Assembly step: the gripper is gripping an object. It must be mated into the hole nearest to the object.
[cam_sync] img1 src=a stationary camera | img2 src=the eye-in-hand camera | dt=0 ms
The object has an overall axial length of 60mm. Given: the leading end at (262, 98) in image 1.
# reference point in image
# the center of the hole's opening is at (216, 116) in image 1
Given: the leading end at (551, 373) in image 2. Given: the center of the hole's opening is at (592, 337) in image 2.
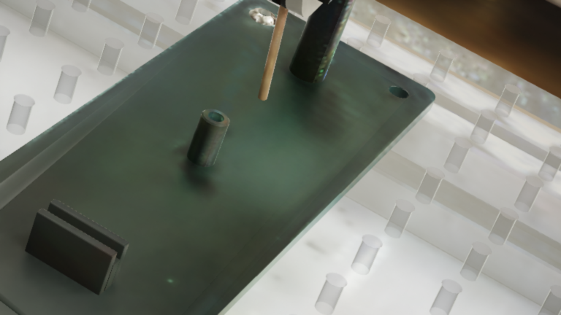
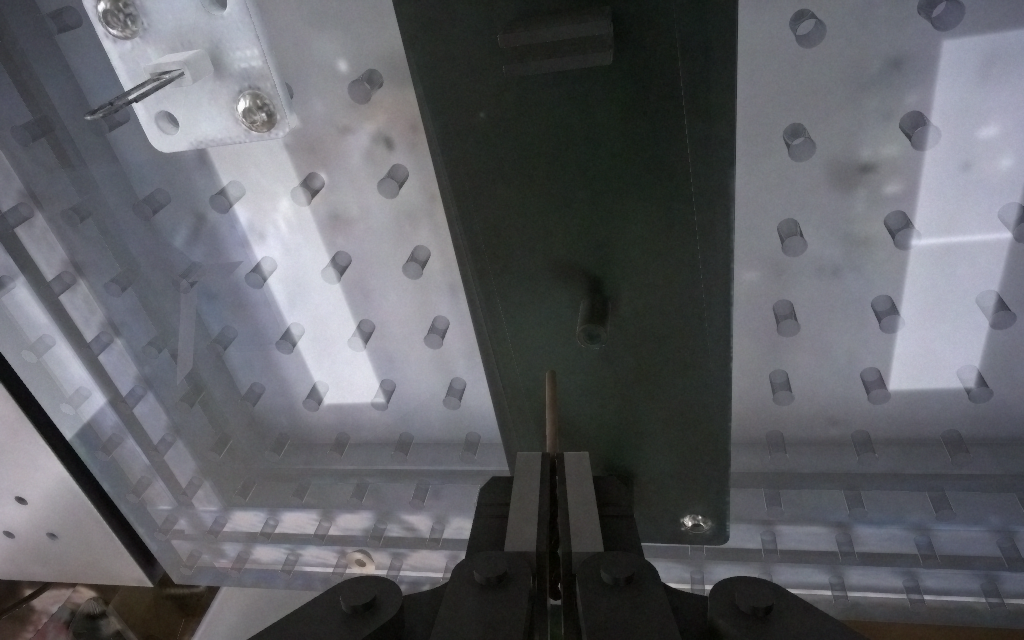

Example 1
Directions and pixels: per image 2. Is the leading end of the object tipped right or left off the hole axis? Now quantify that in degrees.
7° left

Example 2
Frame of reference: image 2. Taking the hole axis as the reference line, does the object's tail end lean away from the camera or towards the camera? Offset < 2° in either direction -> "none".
none

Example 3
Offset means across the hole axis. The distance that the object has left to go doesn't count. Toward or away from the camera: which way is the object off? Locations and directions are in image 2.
Away from the camera

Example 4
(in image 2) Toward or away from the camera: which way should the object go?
Toward the camera
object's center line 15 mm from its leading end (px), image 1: (274, 48)
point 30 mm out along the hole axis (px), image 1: (250, 23)
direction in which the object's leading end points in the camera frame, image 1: [-0.22, 0.86, 0.47]
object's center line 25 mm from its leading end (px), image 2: (552, 449)
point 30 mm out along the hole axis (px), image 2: (582, 422)
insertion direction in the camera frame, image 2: [0.16, -0.58, 0.79]
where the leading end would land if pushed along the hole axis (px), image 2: (556, 346)
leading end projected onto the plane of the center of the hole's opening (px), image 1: (249, 130)
